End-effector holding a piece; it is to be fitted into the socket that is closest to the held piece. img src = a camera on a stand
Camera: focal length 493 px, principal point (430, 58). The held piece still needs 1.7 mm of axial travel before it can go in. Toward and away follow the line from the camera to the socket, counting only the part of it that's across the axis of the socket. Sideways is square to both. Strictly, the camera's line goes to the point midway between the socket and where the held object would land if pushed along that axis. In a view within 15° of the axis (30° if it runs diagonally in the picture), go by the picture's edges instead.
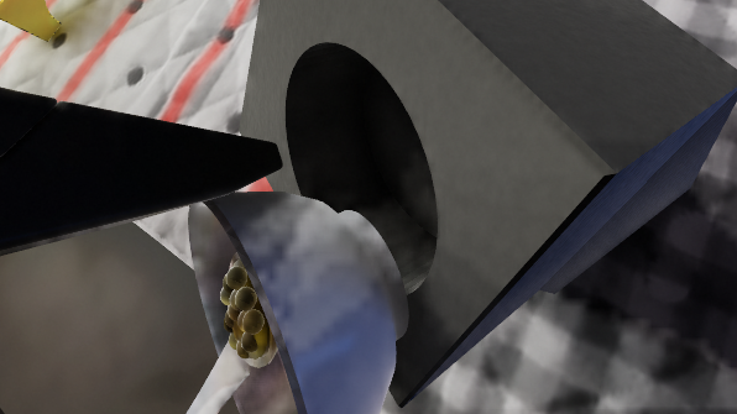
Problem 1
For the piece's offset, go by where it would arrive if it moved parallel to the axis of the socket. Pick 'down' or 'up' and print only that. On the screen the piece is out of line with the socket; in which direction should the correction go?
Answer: up
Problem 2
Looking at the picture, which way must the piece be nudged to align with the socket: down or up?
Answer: Up
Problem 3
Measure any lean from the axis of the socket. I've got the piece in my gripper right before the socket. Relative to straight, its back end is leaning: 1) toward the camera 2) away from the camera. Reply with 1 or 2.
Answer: 2
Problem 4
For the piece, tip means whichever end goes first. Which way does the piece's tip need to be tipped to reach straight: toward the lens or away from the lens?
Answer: Away from the lens, by 3°.
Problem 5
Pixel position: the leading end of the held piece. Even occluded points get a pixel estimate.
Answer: (368, 273)
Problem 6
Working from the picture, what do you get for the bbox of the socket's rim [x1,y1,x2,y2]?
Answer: [285, 42, 437, 296]
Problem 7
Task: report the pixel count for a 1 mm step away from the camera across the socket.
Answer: 3.1
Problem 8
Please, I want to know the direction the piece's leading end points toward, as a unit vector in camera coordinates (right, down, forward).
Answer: [0.76, -0.21, 0.61]
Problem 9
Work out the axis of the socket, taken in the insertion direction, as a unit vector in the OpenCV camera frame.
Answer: [0.73, -0.19, 0.66]
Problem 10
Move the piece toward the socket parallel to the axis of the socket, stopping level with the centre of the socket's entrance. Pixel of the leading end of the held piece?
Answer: (377, 268)
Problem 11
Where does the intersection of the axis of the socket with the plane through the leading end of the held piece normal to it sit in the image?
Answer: (338, 173)
